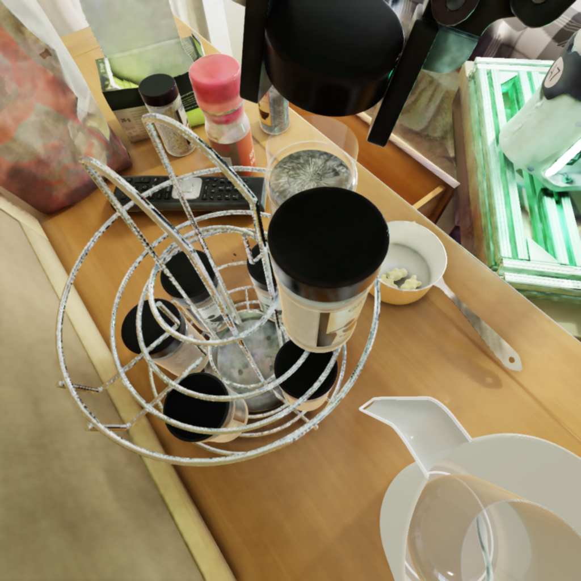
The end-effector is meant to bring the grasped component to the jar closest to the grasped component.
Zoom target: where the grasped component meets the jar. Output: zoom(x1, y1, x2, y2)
zoom(190, 10, 490, 310)
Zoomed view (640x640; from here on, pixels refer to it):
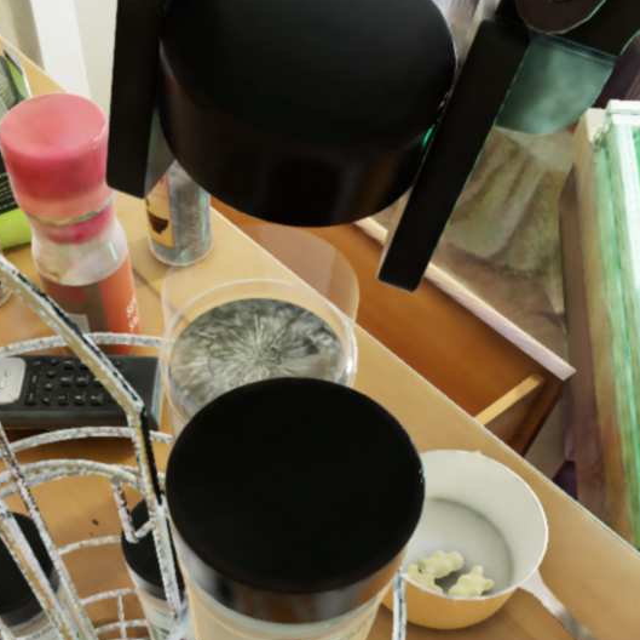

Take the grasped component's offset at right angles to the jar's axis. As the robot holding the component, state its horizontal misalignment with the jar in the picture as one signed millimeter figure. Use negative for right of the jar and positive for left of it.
-4.9 mm

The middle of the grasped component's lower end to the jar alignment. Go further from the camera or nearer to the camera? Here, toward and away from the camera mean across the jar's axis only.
Nearer

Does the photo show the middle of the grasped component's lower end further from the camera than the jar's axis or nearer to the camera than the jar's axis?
Further

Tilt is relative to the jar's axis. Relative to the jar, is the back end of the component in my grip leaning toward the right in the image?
Yes

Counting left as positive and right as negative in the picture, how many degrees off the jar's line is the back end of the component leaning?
-8°

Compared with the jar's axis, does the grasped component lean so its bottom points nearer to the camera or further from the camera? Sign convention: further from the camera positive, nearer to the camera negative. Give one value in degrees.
+8

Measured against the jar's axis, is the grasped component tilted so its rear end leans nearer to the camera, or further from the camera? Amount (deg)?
8° nearer
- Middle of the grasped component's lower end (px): [295, 117]
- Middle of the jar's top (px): [258, 345]
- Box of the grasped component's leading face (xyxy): [158, 18, 427, 228]
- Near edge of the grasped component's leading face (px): [287, 227]
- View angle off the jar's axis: 45°
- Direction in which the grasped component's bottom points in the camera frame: [-0.09, 0.28, 0.96]
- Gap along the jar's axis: 44.8 mm
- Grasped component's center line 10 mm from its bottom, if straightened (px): [299, 48]
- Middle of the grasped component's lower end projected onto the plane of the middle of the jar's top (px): [281, 329]
